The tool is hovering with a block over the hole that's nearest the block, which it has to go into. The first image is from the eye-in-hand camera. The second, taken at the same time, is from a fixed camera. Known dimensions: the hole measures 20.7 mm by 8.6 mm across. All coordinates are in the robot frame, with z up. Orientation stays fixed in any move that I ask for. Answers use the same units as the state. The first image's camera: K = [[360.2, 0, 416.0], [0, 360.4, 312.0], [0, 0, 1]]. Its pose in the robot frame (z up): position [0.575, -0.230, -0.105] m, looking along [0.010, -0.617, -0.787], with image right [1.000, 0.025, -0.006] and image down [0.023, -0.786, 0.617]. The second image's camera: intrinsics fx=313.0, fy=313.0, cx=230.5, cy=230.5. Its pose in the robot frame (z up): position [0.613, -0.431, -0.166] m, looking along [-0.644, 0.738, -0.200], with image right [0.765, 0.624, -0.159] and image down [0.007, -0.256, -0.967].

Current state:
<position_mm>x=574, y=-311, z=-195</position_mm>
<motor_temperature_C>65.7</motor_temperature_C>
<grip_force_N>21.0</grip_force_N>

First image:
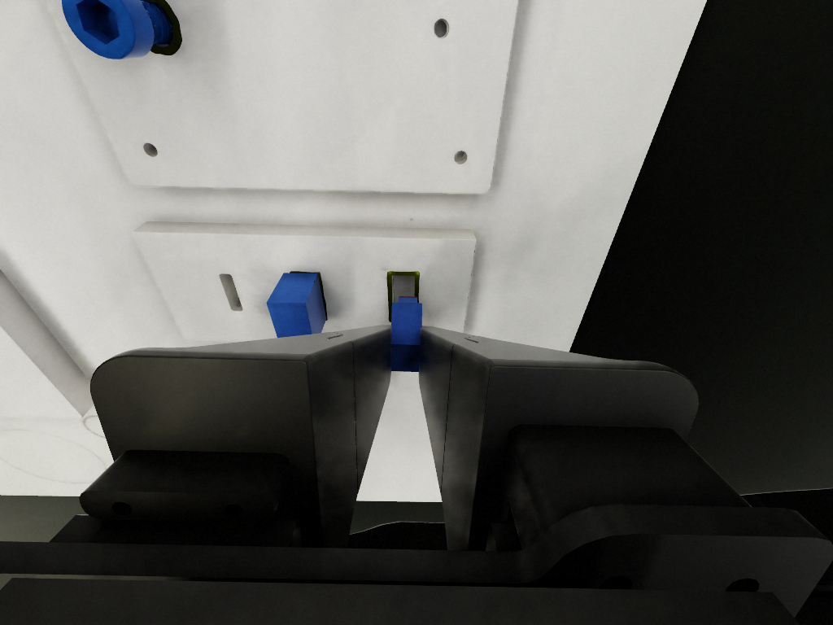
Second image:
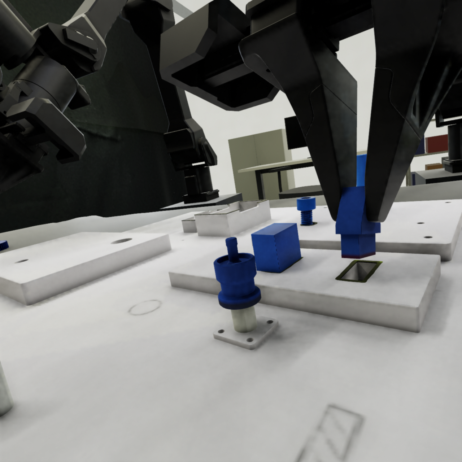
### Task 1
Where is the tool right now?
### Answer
x=574, y=-311, z=-195
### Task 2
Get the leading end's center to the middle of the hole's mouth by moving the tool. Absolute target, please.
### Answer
x=572, y=-307, z=-202
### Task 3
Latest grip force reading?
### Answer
21.0 N
